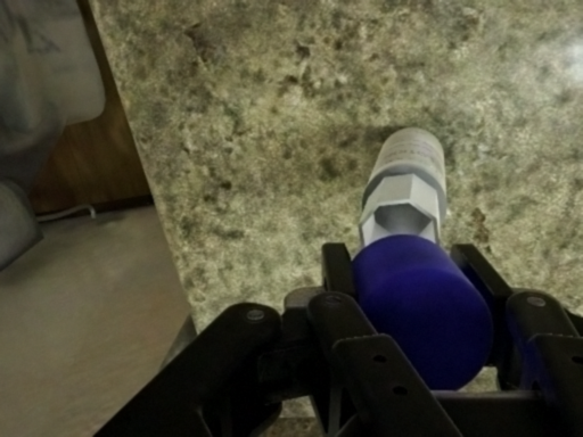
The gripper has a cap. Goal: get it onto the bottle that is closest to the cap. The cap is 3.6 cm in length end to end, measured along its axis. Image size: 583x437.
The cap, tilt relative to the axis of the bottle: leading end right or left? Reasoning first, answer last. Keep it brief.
Leading end at [400, 290]
30 mm back along its center line: [422, 335]
If it were straight, that would be at [394, 345]
The difference has a component of 27.2 px right
At about 4.02 px/mm, that's 27.2 / 4.02 = 6.8 mm
Its tail end leans asin(6.8 / 30) = 13° that way, so its leading end points left
Answer: Left
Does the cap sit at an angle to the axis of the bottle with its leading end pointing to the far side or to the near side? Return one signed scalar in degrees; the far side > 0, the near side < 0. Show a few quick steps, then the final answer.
Leading end at [400, 290]
30 mm back along its center line: [422, 335]
If it were straight, that would be at [394, 345]
The difference has a component of 12.5 px to the near side
At about 3.31 px/mm, that's 12.5 / 3.31 = 3.8 mm
Its tail end leans asin(3.8 / 30) = 7° that way, so its leading end points to the far side
Answer: 7
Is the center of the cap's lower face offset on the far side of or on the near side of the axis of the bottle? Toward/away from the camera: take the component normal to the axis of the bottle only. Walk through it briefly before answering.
Leading end at [400, 290], bottle at [398, 237]
Gap along the axis ≈ 33.2 mm
Pushed straight on, it lands at [405, 247]
Its miss has a component of 9.1 px to the far side
Scale that way ≈ 2.5 px/mm
Offset = 9.1 / 2.5 = 3.6 mm
Answer: Far side
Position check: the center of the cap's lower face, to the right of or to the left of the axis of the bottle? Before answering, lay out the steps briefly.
Leading end at [400, 290], bottle at [398, 237]
Gap along the axis ≈ 33.2 mm
Pushed straight on, it lands at [405, 247]
Its miss has a component of 8.2 px right
Scale that way ≈ 2.78 px/mm
Offset = 8.2 / 2.78 = 2.9 mm
Answer: Right
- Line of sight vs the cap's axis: 25 degrees
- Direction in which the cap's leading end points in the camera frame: [0.01, -0.25, 0.97]
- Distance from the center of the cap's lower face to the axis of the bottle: 4.7 mm
